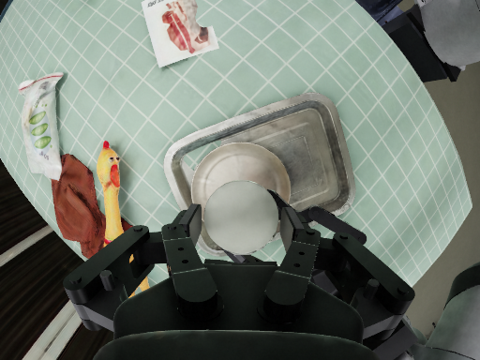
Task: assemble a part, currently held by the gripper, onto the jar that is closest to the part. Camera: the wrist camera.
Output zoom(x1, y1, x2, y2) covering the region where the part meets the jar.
zoom(170, 120, 310, 260)
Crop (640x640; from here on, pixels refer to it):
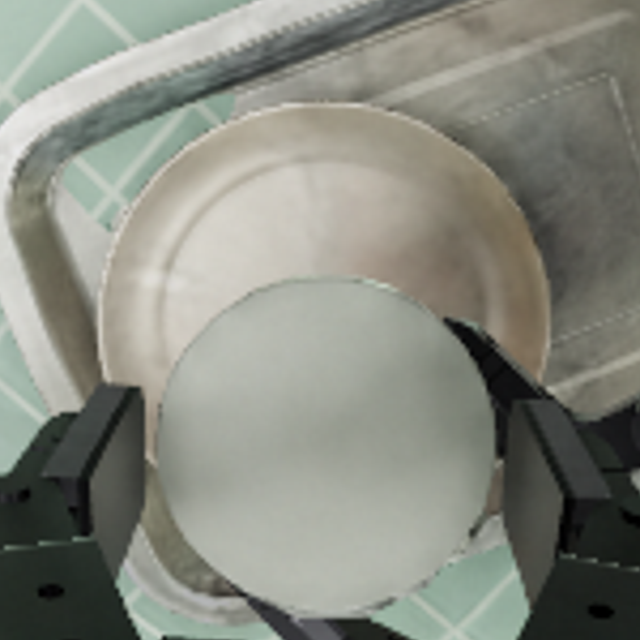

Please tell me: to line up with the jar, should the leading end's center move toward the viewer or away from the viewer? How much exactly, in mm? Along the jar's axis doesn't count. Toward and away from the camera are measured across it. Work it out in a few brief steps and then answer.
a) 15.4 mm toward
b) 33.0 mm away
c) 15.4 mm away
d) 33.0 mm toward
Leading end at [336, 441], jar at [331, 505]
Gap along the axis ≈ 7.4 mm
Pushed straight on, it lands at [335, 425]
Its miss has a component of 80.2 px toward the viewer
Scale that way ≈ 5.21 px/mm
Offset = 80.2 / 5.21 = 15.4 mm
So: c

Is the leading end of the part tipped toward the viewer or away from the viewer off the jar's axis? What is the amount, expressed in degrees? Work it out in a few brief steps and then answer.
If it were straight, the part would be seen about 23° from end-on
It's seen about 13° from end-on
Its back end leans 23 - 13 = 10° toward the viewer, so its leading end points away from the viewer
So: 10° away
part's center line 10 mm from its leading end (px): [336, 456]
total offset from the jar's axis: 15.5 mm
